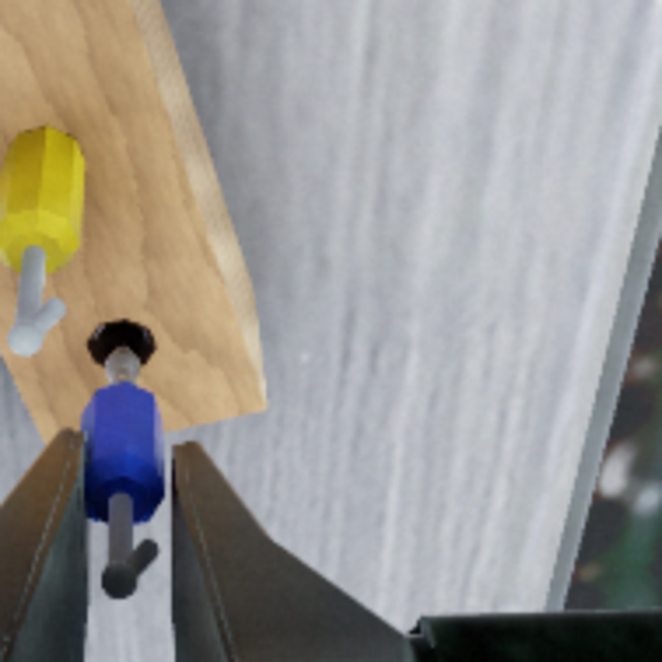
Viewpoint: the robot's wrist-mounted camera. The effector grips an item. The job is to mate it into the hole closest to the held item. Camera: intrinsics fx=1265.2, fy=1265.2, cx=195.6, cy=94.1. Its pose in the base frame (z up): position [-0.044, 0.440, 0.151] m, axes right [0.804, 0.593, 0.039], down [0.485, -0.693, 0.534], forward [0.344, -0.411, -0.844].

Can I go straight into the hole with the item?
No. Swing the item's tail end 17° away from the camera, pivoting on its leading end. Then push it straight in.

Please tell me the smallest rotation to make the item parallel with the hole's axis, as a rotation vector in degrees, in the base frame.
[14, 9, 0]

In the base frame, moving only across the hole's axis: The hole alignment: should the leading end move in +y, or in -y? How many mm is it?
-y, 0.2 mm

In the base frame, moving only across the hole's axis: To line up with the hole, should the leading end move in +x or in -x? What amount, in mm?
-x, 0.2 mm

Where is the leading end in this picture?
(123, 350)

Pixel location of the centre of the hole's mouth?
(121, 345)

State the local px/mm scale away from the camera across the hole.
5.5

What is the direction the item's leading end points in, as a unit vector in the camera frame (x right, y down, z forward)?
[-0.05, -0.27, 0.96]

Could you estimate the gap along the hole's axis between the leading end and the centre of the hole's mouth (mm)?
1.0 mm

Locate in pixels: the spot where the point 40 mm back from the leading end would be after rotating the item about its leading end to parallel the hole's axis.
(119, 615)

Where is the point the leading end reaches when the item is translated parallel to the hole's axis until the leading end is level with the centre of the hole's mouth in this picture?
(123, 345)
